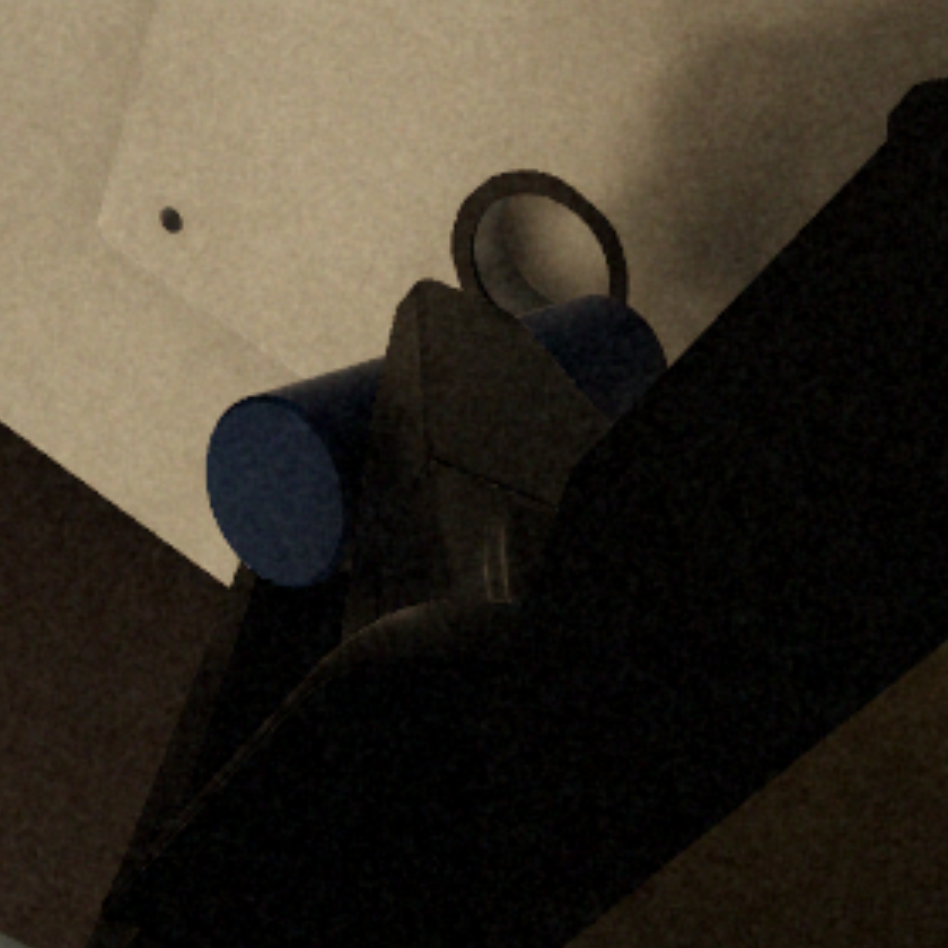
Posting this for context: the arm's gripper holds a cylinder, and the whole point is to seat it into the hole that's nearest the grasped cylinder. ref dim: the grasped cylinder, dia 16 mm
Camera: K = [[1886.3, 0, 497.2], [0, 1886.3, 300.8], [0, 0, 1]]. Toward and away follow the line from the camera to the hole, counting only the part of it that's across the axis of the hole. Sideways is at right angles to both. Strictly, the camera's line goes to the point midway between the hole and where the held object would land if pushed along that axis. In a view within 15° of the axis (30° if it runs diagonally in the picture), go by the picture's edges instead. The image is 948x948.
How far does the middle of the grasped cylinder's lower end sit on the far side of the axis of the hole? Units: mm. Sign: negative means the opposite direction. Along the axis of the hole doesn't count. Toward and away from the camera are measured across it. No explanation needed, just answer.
-6.9
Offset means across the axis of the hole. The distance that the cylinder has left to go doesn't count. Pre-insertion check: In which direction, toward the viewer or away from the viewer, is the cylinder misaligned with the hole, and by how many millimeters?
Toward the viewer, 6.9 mm
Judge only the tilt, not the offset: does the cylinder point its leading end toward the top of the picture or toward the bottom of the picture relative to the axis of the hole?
down
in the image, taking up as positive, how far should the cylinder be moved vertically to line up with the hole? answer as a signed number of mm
+12.7 mm
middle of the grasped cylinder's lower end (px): [603, 371]
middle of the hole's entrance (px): [538, 267]
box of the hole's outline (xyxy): [469, 194, 609, 338]
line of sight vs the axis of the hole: 37°
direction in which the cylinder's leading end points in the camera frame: [0.59, -0.17, 0.79]
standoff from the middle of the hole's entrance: 12.7 mm
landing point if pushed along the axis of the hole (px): [655, 321]
